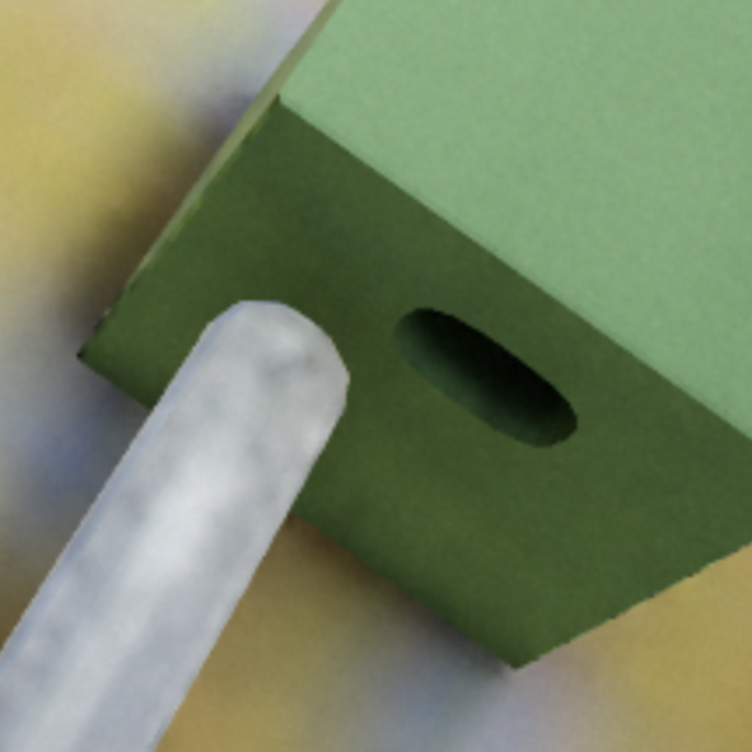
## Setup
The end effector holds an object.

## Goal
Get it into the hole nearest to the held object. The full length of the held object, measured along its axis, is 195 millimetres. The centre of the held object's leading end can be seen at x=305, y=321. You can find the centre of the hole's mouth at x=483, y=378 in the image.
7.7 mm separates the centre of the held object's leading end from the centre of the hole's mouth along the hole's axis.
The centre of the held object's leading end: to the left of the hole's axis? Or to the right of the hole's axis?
Left
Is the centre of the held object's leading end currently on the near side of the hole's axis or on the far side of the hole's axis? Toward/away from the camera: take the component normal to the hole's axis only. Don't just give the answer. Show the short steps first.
Leading end at x=305, y=321, hole at x=483, y=378
Gap along the axis ≈ 7.7 mm
Pushed straight in, it lands at x=342, y=260
Its miss has a component of 31.4 px to the near side
Scale that way ≈ 5.84 px/mm
Offset = 31.4 / 5.84 = 5.4 mm
Answer: Near side
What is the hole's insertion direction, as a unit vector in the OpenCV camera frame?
[0.45, -0.65, 0.62]
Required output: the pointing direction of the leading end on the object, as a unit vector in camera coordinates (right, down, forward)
[0.47, -0.65, 0.61]
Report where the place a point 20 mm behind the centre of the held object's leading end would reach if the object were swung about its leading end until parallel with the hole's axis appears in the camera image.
x=197, y=497
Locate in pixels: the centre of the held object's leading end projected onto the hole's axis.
x=449, y=442
